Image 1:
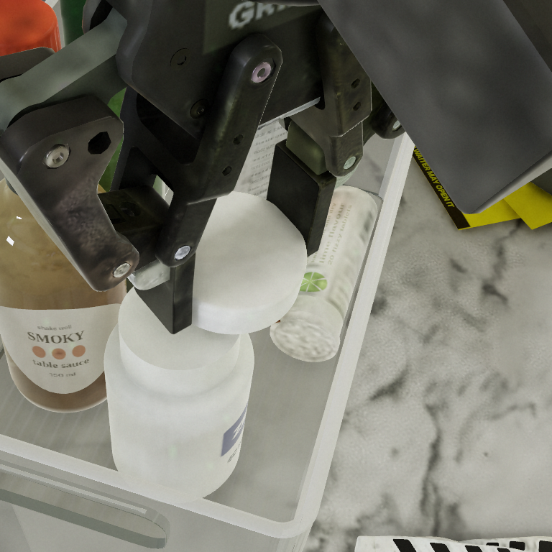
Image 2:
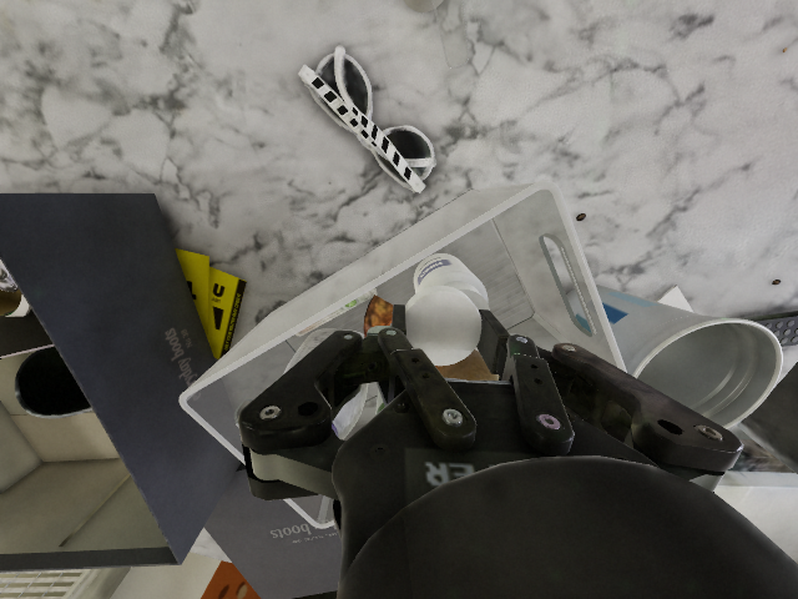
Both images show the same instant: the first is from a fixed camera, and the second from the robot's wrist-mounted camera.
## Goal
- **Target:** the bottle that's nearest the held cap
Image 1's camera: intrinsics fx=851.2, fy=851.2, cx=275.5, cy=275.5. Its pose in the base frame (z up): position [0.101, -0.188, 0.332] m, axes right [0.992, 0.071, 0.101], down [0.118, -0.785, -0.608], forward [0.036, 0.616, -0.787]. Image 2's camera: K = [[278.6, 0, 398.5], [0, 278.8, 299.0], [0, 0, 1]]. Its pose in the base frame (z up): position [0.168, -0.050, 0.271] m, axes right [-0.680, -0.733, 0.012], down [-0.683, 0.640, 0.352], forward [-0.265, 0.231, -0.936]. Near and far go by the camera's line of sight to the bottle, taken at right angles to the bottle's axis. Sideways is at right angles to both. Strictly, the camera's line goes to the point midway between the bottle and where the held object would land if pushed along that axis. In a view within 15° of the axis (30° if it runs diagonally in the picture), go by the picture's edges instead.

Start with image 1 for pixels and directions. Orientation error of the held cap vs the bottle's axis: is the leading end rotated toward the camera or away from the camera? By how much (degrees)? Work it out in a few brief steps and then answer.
Leading end at [228, 272]
10 mm back along its center line: [232, 254]
If it were straight, that would be at [230, 252]
The difference has a component of 1.4 px toward the camera
At about 2.47 px/mm, that's 1.4 / 2.47 = 0.6 mm
Its tail end leans asin(0.6 / 10) = 3° that way, so its leading end points away from the camera
Answer: Away, 3 degrees

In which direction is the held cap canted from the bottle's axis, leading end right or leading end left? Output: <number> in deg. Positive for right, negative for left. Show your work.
Leading end at [228, 272]
10 mm back along its center line: [232, 254]
If it were straight, that would be at [230, 252]
The difference has a component of 1.7 px right
At about 3.19 px/mm, that's 1.7 / 3.19 = 0.5 mm
Its tail end leans asin(0.5 / 10) = 3° that way, so its leading end points left
Answer: -3

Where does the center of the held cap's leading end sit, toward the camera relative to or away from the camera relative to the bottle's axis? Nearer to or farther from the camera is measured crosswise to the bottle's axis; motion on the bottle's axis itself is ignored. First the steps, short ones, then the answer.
Image 1: leading end at [228, 272], bottle at [180, 316]
Image 2: leading end at [438, 322], bottle at [460, 317]
Let g be the gap along the axis, d the offset away from image 1's camera, and s the offset to the right in image 1
s ≈ 14.7 mm
In image 1 it looks 14.7 mm out along the axis: 0.57 g + 0.82 d - 0.04 s = 14.7
In image 2 it looks -12.8 mm across the axis (right is positive): -0.95 d - 0.31 s = -12.8
Solving: g = 14.3 mm, d = 8.7 mm
Answer: Away
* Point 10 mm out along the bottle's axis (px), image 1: [181, 299]
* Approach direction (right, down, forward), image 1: [-0.10, 0.61, 0.79]
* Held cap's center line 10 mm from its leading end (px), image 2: [441, 328]
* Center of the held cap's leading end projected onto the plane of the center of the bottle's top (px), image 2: [435, 312]
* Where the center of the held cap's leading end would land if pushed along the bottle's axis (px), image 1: [226, 298]
